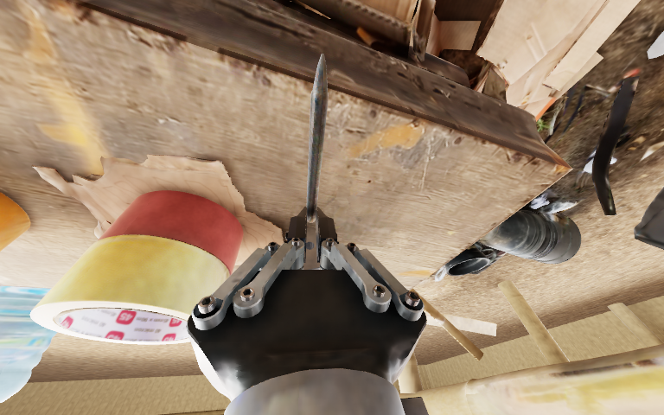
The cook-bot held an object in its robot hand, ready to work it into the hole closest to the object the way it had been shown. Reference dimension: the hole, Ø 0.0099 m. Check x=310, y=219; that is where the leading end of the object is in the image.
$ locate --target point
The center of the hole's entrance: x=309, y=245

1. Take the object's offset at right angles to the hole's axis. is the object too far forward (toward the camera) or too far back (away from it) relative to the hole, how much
too far back, 5 mm

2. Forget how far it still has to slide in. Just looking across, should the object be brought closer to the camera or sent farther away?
closer

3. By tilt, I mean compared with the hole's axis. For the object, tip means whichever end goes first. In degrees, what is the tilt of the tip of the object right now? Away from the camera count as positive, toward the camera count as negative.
+7.6°

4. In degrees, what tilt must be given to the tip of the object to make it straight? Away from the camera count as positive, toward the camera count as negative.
-7.6°

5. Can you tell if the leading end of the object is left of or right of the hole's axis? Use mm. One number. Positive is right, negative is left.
-1

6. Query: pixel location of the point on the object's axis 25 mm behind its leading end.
x=312, y=203

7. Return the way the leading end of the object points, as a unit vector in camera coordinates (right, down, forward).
[-0.12, 0.61, 0.79]

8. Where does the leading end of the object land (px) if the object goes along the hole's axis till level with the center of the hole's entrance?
x=309, y=241
